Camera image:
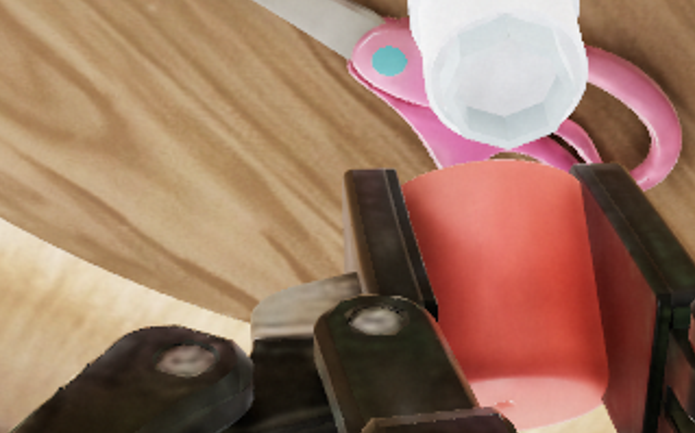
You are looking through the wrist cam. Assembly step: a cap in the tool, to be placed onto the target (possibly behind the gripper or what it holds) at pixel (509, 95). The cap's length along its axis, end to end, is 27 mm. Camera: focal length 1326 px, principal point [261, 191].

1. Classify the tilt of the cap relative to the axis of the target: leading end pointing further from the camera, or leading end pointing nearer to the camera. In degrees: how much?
26° nearer
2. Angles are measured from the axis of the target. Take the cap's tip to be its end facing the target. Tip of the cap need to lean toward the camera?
No
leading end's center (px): [480, 206]
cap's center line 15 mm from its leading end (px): [494, 316]
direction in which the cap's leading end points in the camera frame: [-0.04, -0.89, 0.45]
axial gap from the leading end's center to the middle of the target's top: 25.1 mm
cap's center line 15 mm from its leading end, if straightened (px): [490, 284]
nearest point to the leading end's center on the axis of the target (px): [528, 203]
